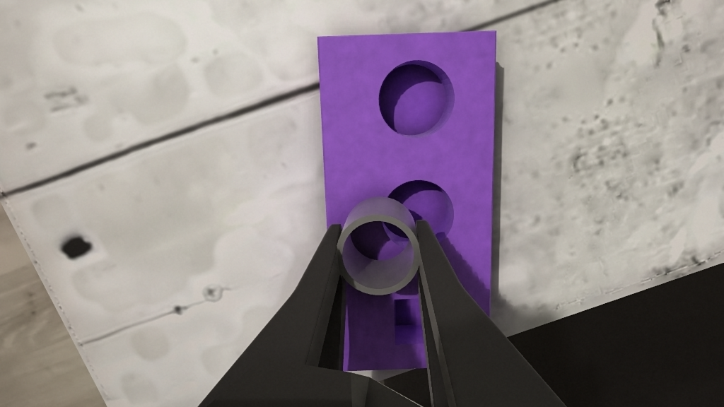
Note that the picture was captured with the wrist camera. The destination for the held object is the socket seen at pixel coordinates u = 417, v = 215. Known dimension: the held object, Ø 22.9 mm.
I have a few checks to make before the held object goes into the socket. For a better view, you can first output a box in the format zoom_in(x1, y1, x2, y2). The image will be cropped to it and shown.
zoom_in(270, 100, 520, 350)
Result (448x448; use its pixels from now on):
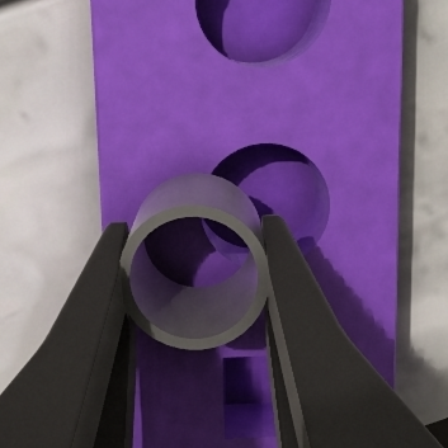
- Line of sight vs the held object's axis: 16 deg
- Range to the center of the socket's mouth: 15.5 cm
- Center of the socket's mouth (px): (265, 207)
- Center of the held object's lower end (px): (197, 235)
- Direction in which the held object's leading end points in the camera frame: [0.06, -0.21, 0.98]
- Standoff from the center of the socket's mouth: 3.2 mm
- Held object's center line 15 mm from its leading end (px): (195, 260)
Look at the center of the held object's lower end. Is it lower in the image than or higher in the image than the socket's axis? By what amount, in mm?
Lower, 4.4 mm
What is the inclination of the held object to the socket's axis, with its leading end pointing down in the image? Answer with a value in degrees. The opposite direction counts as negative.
-1
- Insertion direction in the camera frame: [-0.02, -0.20, 0.98]
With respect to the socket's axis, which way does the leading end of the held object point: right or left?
Right
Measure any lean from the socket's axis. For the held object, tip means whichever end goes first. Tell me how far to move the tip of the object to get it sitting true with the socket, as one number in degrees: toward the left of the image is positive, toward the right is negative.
5°
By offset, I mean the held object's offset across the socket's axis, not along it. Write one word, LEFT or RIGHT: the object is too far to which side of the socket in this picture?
LEFT
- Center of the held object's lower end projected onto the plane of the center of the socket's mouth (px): (196, 231)
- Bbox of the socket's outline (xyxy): [200, 143, 330, 269]
